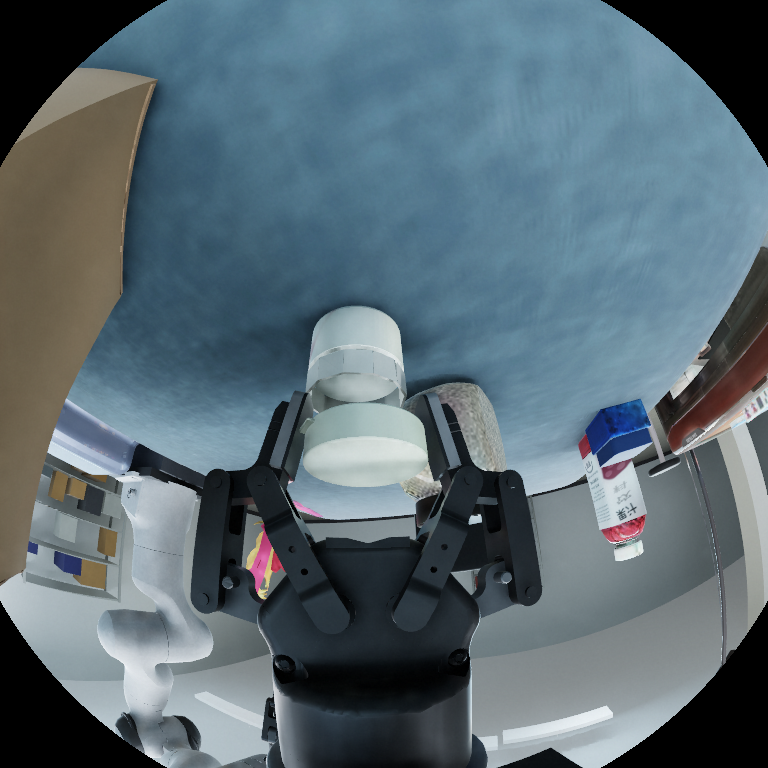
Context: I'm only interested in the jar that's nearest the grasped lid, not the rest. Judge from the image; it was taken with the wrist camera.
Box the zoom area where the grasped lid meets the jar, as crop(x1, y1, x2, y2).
crop(260, 290, 470, 500)
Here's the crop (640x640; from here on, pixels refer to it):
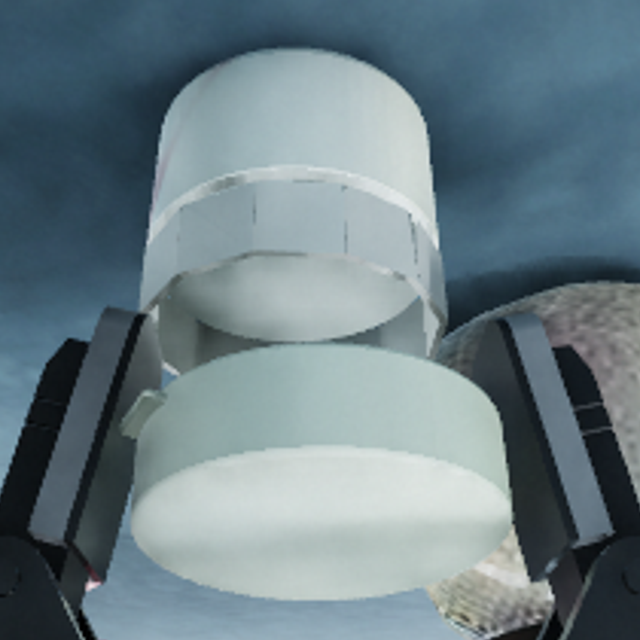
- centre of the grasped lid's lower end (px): (319, 442)
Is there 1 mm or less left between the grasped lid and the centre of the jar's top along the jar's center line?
no
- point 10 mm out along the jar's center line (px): (292, 392)
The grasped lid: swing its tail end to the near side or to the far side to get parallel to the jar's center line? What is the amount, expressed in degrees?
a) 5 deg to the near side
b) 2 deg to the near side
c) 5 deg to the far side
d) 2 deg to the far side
c
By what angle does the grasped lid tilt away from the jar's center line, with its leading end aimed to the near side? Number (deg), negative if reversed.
-5
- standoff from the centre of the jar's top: 22.2 mm
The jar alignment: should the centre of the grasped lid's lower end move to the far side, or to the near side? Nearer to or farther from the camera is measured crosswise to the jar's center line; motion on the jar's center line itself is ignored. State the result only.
far side
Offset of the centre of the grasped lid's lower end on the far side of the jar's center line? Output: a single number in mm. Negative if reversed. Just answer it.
-7.8
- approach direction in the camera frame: [-0.05, -0.84, 0.54]
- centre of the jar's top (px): (292, 339)
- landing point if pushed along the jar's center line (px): (317, 315)
